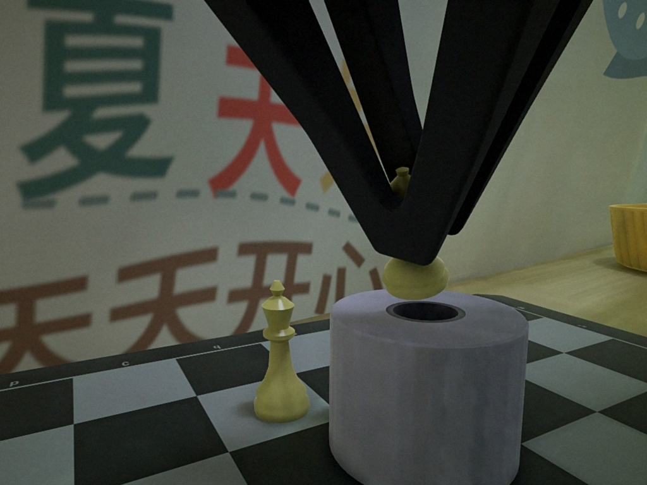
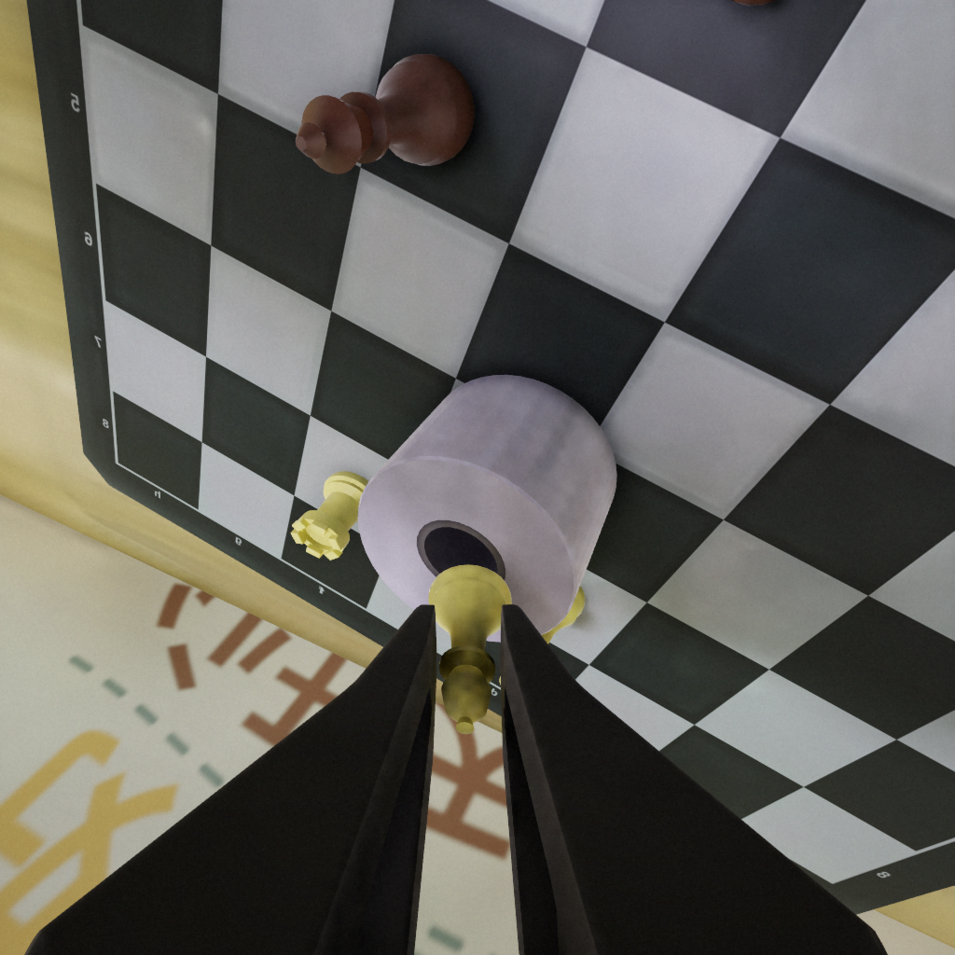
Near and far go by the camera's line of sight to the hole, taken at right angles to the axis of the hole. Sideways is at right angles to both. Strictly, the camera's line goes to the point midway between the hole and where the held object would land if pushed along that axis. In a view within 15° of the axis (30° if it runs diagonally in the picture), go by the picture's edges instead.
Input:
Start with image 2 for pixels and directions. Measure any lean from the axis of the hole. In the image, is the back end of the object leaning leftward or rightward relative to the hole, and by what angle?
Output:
Rightward, 18.4°
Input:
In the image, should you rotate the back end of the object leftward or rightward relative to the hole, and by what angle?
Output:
Leftward, 18.4°
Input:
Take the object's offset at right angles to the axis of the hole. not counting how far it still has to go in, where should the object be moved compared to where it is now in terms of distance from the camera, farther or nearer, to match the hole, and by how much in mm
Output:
farther, 2.7 mm
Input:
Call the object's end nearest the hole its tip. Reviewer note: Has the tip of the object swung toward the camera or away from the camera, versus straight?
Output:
The tip has swung 15.3° away from the camera.
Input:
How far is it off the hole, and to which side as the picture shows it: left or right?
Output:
5.8 mm to the right
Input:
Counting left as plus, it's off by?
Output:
-5.8 mm
